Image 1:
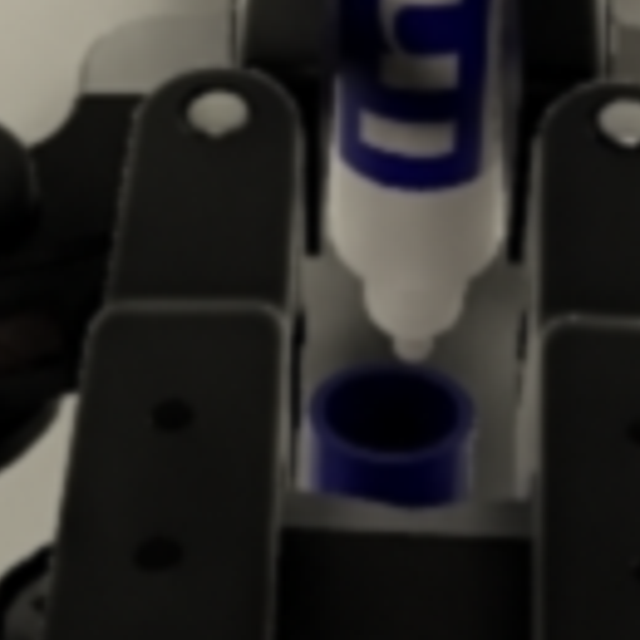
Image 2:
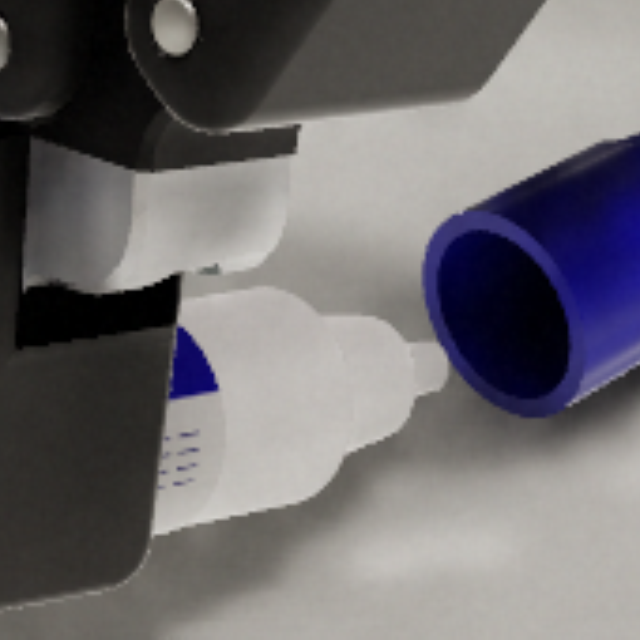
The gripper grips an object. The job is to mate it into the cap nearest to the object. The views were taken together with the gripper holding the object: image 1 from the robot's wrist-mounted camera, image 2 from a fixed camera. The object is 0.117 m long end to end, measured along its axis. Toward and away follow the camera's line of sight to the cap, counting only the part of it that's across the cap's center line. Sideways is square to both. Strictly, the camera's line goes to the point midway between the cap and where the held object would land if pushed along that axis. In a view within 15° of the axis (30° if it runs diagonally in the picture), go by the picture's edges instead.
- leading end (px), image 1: [412, 347]
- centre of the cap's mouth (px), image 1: [391, 410]
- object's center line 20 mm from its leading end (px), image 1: [416, 219]
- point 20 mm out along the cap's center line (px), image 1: [396, 253]
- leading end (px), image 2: [431, 365]
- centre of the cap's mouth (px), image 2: [503, 314]
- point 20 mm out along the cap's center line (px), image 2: [332, 408]
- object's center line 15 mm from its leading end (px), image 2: [303, 389]
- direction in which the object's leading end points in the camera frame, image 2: [0.62, -0.07, 0.78]
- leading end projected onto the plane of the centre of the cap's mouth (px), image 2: [487, 334]
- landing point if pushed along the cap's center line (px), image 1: [410, 398]
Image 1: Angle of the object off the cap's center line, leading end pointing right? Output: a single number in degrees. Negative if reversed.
0
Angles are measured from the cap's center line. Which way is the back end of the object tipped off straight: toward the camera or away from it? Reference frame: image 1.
The back end is tipped toward the camera.
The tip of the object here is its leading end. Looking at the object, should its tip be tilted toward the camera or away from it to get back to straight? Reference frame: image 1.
toward
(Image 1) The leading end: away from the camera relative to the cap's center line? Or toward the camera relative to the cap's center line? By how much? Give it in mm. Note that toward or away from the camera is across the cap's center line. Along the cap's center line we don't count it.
2.5 mm away
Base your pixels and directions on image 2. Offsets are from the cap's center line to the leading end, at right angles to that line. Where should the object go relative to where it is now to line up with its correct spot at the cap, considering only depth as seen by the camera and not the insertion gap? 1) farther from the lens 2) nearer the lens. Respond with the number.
2
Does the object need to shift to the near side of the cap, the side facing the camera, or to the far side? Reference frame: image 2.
near
